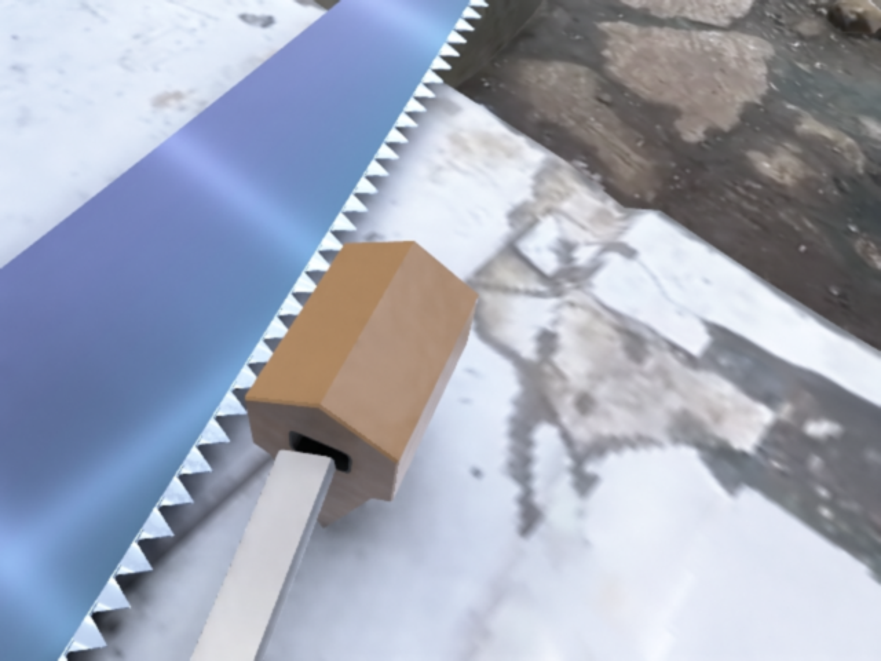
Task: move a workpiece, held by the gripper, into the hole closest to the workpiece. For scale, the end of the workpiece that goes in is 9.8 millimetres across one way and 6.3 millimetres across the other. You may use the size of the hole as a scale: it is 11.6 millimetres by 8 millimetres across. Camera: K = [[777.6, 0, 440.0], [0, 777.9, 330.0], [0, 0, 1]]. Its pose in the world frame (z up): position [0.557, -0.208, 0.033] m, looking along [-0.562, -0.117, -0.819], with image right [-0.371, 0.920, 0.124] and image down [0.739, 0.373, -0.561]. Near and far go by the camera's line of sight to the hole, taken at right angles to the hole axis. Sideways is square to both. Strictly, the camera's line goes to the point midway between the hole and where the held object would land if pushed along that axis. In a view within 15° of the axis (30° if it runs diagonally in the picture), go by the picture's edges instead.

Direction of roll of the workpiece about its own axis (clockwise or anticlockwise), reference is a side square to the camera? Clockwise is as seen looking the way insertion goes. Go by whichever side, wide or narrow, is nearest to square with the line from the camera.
anticlockwise
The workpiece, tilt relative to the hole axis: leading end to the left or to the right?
left
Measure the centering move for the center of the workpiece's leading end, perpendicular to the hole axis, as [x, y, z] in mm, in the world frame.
[0.0, 0.0, -6.4]
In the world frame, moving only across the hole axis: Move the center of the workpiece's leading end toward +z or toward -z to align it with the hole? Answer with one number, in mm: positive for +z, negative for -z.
-6.4
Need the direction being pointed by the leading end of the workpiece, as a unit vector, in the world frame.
[-0.99, -0.12, 0.04]
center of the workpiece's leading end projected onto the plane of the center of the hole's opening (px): (320, 437)
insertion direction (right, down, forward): [0.37, -0.74, 0.56]
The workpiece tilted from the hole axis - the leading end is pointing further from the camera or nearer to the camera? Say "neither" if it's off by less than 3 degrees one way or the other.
neither
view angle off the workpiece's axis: 69 degrees
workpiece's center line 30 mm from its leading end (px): (238, 633)
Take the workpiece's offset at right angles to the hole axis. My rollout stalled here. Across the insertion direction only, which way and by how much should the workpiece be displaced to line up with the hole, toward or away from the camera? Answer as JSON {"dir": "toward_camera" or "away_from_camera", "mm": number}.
{"dir": "away_from_camera", "mm": 6.2}
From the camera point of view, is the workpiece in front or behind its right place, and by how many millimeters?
In front, 6.2 mm
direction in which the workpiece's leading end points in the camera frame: [0.26, -0.80, 0.54]
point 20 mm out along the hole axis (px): (266, 550)
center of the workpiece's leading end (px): (308, 458)
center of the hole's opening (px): (320, 452)
